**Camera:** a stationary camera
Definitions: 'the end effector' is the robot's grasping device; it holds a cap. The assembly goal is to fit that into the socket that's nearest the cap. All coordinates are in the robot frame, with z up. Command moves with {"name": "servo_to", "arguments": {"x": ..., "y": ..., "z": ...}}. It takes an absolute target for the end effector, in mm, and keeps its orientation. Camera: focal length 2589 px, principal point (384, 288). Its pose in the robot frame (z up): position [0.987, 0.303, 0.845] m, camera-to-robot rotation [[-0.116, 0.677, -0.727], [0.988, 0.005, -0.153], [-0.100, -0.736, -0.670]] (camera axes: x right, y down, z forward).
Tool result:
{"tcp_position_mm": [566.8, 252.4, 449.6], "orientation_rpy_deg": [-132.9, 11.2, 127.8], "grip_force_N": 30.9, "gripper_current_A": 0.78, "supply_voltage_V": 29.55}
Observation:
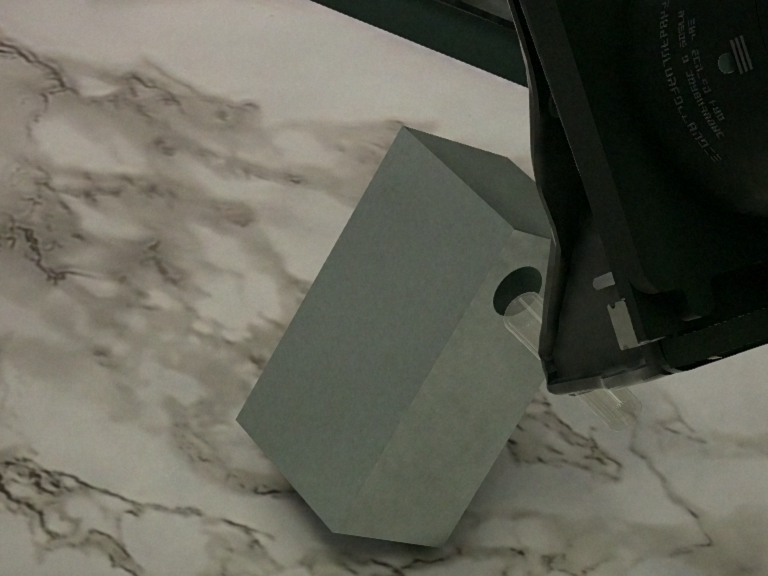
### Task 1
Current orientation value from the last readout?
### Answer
[-132.9, 11.2, 127.8]

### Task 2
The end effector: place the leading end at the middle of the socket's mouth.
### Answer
{"name": "servo_to", "arguments": {"x": 556.9, "y": 250.3, "z": 446.4}}
